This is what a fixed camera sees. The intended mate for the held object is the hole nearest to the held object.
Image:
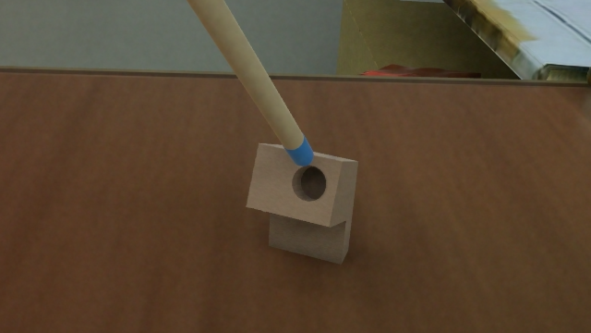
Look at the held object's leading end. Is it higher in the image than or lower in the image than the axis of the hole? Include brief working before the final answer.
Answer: Leading end at (304, 158), hole at (309, 183)
Gap along the axis ≈ 13.8 mm
Pushed straight in, it lands at (314, 159)
Its miss has a component of 24.5 px toward the top of the picture
Scale that way ≈ 2.67 px/mm
Offset = 24.5 / 2.67 = 9.2 mm
So: higher
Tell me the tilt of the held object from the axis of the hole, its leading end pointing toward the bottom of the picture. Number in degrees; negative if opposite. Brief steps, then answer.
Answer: Leading end at (304, 158)
50 mm back along its center line: (256, 82)
If it were straight, that would be at (257, 158)
The difference has a component of 77.6 px toward the top of the picture
At about 3.52 px/mm, that's 77.6 / 3.52 = 22.0 mm
Its rear end leans asin(22.0 / 50) = 26° that way, so its leading end points toward the bottom of the picture
So: +26
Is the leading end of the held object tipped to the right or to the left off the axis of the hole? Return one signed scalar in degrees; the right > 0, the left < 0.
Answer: +2
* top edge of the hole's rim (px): (309, 165)
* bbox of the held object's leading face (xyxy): [295, 149, 314, 167]
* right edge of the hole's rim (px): (326, 183)
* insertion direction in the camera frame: [0.28, -0.01, 0.96]
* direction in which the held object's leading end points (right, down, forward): [0.29, 0.43, 0.85]
